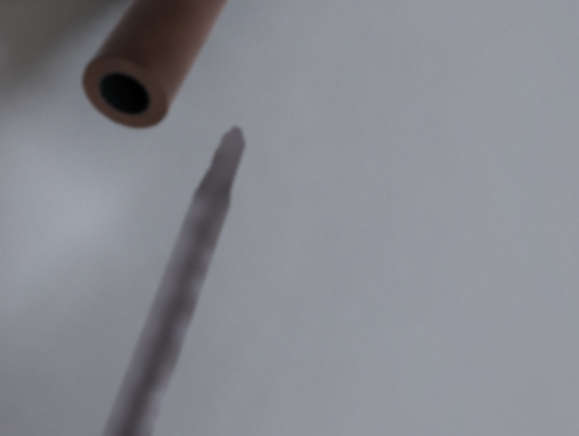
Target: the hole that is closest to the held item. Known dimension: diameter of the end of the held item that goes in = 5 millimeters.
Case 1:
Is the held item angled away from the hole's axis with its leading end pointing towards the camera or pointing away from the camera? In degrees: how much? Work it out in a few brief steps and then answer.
Leading end at (237, 128)
30 mm back along its center line: (176, 296)
If it were straight, that would be at (161, 296)
The difference has a component of 6.8 px towards the camera
At about 4.48 px/mm, that's 6.8 / 4.48 = 1.5 mm
Its tail end leans asin(1.5 / 30) = 3° that way, so its leading end points away from the camera
Answer: 3° away

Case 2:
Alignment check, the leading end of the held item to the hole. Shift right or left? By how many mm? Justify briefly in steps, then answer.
Leading end at (237, 128), hole at (124, 94)
Gap along the axis ≈ 2.0 mm
Pushed straight in, it lands at (241, 119)
Its miss has a component of 115.3 px right
Scale that way ≈ 6.77 px/mm
Offset = 115.3 / 6.77 = 17.0 mm
Answer: 17.0 mm left

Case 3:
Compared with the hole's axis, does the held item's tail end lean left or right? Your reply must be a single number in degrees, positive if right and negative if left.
3

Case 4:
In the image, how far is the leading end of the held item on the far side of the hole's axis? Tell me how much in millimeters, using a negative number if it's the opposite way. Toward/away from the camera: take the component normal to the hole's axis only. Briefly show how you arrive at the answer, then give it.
Leading end at (237, 128), hole at (124, 94)
Gap along the axis ≈ 2.0 mm
Pushed straight in, it lands at (241, 119)
Its miss has a component of 32.3 px towards the camera
Scale that way ≈ 4.54 px/mm
Offset = 32.3 / 4.54 = 7.1 mm
Answer: -7.1

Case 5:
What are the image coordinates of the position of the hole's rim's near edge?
(131, 77)

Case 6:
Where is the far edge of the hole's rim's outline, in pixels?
(117, 110)

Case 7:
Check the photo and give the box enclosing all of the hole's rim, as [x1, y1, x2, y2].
[100, 73, 149, 113]

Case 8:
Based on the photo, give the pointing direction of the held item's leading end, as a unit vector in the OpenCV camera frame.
[0.31, -0.62, 0.72]
